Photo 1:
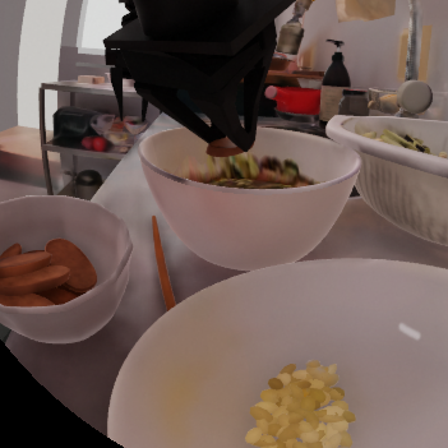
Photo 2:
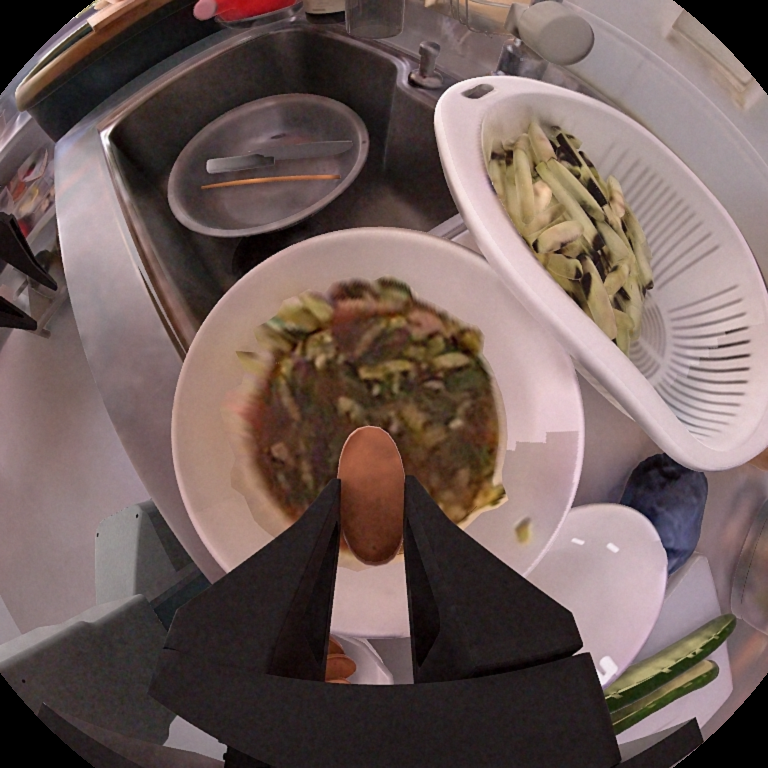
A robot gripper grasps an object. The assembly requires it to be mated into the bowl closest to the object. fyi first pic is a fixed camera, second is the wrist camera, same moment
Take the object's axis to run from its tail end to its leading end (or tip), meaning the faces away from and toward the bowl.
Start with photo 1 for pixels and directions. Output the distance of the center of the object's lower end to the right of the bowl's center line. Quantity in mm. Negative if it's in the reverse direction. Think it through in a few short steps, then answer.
Leading end at (231, 149), bowl at (249, 147)
Gap along the axis ≈ 3.1 mm
Pushed straight in, it lands at (230, 153)
Its miss has a component of 18.8 px left
Scale that way ≈ 1.29 px/mm
Offset = 18.8 / 1.29 = 14.6 mm
Final answer: -14.6
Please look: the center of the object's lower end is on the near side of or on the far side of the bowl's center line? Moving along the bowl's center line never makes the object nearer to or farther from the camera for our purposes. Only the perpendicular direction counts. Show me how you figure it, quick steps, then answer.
Leading end at (231, 149), bowl at (249, 147)
Gap along the axis ≈ 3.1 mm
Pushed straight in, it lands at (230, 153)
Its miss has a component of 6.9 px to the near side
Scale that way ≈ 0.34 px/mm
Offset = 6.9 / 0.34 = 20.3 mm
Final answer: near side
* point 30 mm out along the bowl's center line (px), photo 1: (251, 110)
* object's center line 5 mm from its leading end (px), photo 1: (231, 142)
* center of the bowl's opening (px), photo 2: (378, 433)
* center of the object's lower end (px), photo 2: (372, 501)
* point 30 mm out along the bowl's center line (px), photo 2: (378, 433)
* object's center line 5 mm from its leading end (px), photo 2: (372, 503)
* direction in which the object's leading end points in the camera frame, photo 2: [-0.02, 0.16, 0.99]
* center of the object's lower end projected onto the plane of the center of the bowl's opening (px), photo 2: (372, 499)
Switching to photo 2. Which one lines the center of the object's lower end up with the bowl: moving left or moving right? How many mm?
right, 2.0 mm
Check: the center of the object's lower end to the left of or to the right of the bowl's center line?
left
